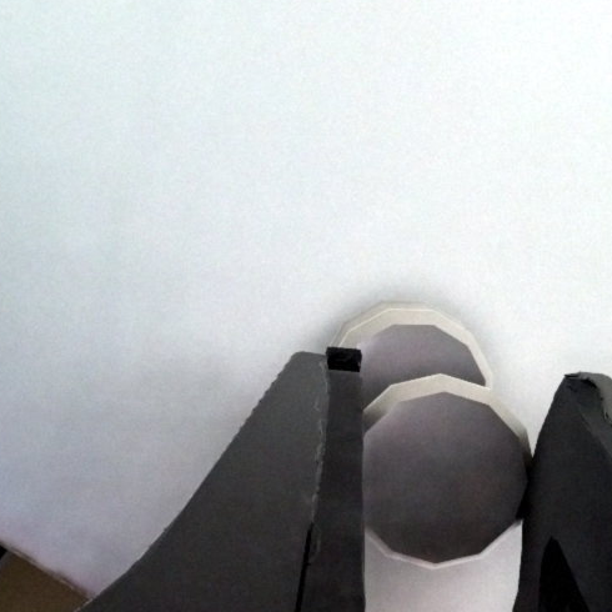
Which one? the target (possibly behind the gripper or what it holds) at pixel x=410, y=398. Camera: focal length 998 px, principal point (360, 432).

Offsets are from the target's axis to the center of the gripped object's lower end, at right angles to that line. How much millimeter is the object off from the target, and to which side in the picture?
1 mm to the right
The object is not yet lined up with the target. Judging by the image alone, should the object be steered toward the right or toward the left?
Toward the left
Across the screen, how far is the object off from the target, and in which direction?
1 mm to the right
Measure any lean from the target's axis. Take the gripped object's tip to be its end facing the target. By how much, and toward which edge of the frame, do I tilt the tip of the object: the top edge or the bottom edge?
4° toward the top edge
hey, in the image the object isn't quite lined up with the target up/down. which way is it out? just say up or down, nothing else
down
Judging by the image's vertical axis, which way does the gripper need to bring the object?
Up
